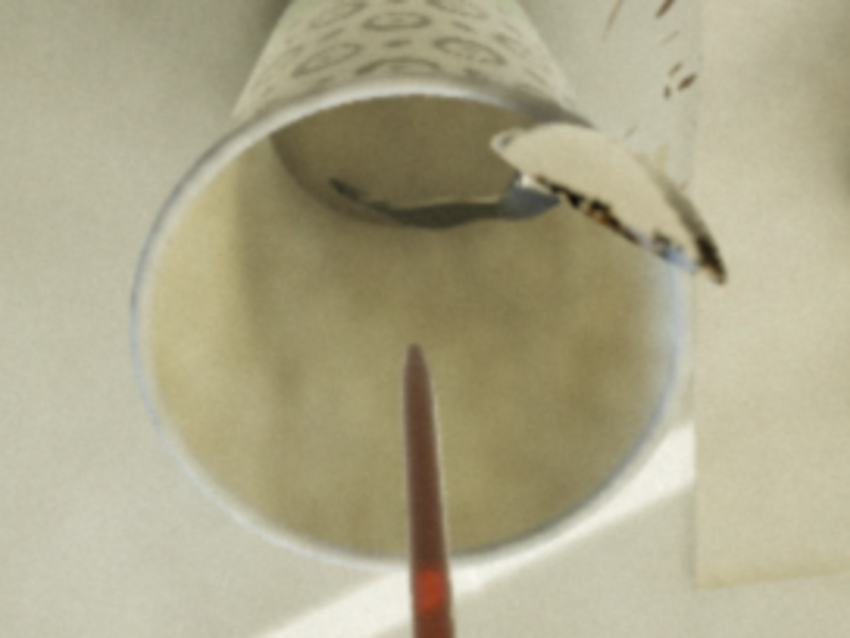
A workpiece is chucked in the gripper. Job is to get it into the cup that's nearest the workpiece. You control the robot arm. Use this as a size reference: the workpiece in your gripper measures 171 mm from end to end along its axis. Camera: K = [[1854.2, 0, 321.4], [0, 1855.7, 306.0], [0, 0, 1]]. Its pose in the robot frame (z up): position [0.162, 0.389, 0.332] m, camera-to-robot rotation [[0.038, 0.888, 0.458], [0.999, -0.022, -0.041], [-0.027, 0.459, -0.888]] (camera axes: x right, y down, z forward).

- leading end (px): x=414, y=348
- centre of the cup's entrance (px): x=412, y=343
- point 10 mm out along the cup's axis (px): x=413, y=375
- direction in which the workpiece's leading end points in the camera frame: [0.02, -0.39, 0.92]
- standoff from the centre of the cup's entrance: 2.0 mm
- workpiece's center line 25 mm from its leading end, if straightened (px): x=417, y=432
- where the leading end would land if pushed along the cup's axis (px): x=414, y=342

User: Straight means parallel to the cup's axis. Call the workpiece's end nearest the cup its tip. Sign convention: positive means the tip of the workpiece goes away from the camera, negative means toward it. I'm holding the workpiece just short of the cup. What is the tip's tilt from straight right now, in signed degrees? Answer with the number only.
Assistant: 4.3

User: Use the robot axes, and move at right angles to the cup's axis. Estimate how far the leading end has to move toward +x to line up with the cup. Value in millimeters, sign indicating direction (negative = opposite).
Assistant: 0.1

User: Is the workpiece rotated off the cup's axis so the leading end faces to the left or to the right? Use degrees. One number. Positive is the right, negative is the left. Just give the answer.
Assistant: -0.7

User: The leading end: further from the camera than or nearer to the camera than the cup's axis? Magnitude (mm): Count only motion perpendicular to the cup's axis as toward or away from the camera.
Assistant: 0.1 mm nearer

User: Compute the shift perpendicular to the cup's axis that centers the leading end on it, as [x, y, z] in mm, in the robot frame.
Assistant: [0.1, -0.2, 0.0]

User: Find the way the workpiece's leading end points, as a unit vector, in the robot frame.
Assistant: [0.08, -0.01, -1.00]
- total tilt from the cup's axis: 4.4 degrees
